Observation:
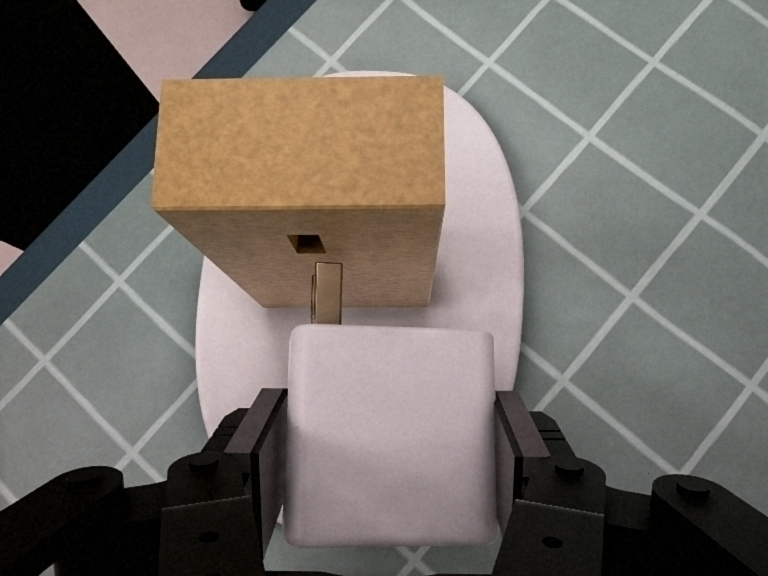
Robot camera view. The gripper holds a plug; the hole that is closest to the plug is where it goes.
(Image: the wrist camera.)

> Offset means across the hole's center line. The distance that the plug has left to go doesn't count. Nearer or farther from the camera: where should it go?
nearer
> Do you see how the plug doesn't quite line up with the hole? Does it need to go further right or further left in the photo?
It needs to go further left.
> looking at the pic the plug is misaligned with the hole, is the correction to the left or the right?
to the left
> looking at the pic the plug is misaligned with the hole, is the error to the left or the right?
to the right
